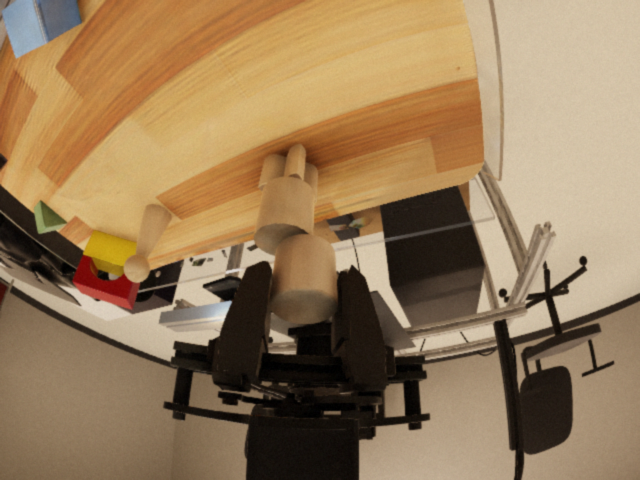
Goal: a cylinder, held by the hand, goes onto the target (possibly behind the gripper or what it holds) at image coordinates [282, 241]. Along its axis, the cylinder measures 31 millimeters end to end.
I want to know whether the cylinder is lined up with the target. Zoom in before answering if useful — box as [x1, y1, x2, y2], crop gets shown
[210, 190, 380, 360]
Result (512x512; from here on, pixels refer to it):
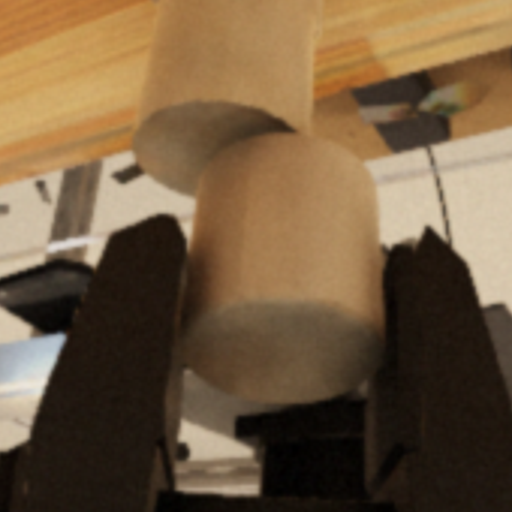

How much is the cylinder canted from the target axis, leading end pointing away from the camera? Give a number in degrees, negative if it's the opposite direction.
+11

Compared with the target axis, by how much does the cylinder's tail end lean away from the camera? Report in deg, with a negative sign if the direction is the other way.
-11

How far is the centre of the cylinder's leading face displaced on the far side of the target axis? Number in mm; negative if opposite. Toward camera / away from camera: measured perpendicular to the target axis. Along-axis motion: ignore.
+4.1

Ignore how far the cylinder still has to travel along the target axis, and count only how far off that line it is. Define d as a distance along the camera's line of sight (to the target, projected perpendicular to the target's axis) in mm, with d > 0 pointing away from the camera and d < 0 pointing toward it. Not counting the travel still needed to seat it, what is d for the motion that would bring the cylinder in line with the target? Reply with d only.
-4.1

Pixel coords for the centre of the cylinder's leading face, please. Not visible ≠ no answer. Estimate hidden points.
(287, 194)

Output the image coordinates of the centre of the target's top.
(219, 156)

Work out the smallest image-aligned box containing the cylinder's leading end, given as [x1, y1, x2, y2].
[198, 128, 377, 251]

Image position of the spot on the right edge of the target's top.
(310, 163)

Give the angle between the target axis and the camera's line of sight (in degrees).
56°

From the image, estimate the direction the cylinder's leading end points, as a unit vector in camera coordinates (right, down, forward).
[0.00, -0.70, 0.72]

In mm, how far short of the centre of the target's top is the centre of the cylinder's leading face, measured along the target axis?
3.6 mm

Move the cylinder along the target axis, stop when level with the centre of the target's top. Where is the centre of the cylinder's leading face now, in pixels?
(288, 176)

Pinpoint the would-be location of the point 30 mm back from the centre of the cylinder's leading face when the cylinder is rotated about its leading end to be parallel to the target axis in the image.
(278, 371)
